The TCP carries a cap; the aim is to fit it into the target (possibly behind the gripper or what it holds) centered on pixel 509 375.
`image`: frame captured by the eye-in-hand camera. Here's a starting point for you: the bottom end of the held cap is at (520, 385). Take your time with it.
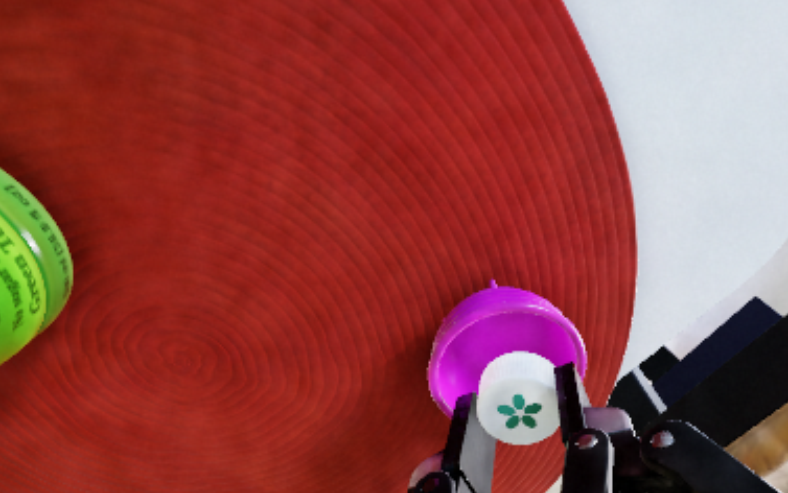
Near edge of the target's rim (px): (490, 315)
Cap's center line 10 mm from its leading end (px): (520, 402)
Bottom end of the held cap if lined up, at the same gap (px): (512, 385)
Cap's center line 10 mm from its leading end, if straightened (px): (526, 403)
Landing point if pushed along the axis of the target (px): (517, 376)

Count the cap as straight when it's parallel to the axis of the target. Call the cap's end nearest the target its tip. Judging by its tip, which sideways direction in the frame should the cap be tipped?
Left

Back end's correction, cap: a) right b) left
a
